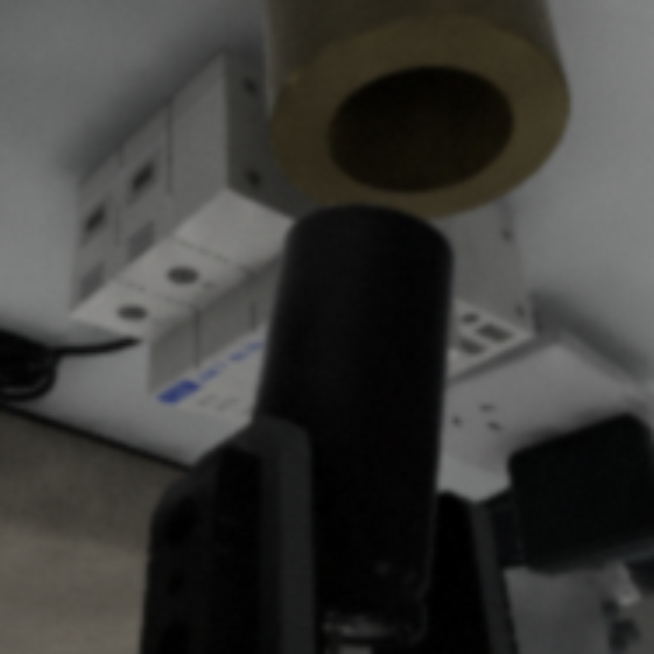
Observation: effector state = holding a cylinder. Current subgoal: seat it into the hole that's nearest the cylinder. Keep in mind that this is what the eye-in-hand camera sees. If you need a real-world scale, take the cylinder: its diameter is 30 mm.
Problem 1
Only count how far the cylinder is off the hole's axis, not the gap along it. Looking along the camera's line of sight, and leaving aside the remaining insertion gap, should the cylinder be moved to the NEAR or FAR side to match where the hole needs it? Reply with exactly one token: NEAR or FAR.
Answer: NEAR

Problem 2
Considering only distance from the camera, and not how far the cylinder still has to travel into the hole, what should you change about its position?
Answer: Move it closer to the camera

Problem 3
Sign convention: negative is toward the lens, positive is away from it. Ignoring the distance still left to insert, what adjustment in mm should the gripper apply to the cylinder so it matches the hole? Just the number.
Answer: -4.1

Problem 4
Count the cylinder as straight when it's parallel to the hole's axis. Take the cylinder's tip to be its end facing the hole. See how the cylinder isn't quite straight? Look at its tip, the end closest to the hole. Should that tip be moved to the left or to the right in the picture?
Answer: Left

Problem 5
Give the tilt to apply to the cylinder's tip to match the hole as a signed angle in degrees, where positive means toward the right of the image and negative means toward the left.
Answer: -11°

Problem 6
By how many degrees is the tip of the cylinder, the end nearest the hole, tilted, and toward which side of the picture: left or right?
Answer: 11° to the right

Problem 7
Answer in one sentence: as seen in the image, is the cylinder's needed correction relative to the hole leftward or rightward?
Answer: Its needed correction is rightward.

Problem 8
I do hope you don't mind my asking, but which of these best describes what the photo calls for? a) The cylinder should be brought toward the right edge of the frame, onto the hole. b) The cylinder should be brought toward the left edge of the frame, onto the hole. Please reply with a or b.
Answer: a
